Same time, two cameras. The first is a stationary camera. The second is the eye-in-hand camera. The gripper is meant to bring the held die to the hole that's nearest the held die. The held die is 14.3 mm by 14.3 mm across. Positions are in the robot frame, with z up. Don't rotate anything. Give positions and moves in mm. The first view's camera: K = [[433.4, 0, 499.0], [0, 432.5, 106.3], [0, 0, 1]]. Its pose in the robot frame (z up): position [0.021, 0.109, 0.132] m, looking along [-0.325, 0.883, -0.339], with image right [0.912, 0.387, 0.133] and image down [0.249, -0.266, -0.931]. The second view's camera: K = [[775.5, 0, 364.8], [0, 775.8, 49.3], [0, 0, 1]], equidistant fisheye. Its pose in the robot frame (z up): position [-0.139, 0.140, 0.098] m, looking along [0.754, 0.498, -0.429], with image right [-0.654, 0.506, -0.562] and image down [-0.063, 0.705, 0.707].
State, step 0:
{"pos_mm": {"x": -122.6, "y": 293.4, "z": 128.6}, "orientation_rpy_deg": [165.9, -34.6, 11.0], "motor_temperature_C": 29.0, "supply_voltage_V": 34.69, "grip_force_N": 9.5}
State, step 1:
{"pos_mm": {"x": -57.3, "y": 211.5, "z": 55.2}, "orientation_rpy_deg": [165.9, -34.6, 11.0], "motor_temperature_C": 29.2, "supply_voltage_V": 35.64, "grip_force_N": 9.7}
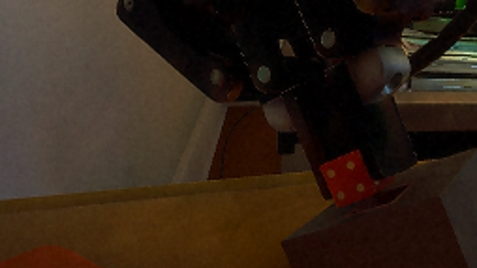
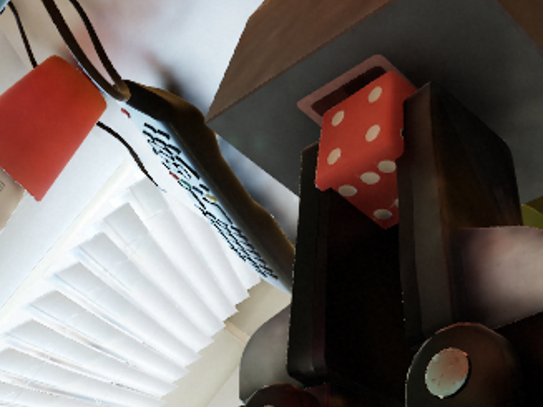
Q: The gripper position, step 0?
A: {"x": -122.6, "y": 293.4, "z": 128.6}
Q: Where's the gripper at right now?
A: {"x": -57.3, "y": 211.5, "z": 55.2}
